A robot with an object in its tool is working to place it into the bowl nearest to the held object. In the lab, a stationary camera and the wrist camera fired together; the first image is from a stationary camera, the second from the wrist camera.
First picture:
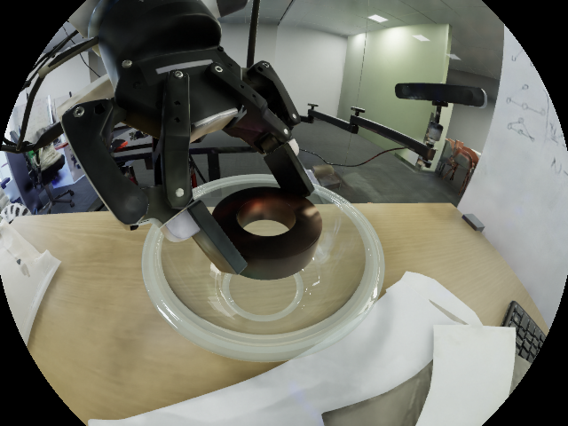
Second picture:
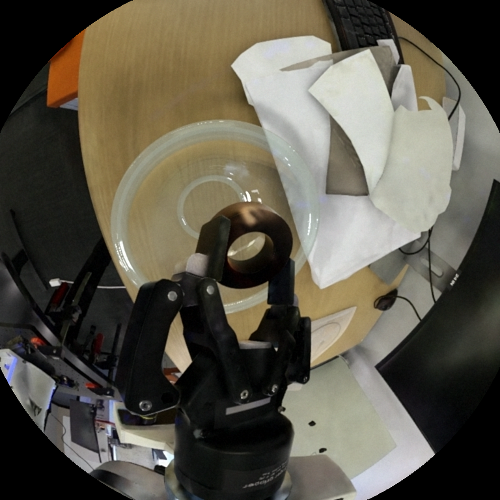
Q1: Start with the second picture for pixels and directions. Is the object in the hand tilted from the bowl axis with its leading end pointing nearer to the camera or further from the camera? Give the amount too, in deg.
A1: Nearer, 1°
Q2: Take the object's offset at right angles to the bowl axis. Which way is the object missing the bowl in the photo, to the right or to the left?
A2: It's missing it to the right.
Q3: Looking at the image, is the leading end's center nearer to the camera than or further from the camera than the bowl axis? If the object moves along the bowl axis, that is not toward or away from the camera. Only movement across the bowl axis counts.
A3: Further
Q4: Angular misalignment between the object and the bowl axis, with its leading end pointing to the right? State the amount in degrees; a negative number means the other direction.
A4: -1
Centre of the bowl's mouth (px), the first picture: (263, 227)
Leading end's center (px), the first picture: (265, 237)
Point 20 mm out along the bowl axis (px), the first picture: (264, 203)
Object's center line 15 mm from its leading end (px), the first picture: (266, 219)
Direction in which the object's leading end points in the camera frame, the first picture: [-0.08, 0.79, 0.61]
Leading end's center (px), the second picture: (244, 241)
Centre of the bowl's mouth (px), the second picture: (223, 241)
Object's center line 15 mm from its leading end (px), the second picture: (250, 251)
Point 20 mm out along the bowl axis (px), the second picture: (228, 255)
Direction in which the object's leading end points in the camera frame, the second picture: [-0.31, -0.52, 0.80]
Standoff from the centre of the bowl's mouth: 4.1 mm
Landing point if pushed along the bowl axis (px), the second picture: (242, 239)
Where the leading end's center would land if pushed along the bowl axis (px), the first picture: (265, 242)
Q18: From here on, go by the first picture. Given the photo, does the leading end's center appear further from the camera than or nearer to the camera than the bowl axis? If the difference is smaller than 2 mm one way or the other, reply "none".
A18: Nearer
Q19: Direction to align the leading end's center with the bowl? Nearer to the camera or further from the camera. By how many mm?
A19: Further, 15.2 mm
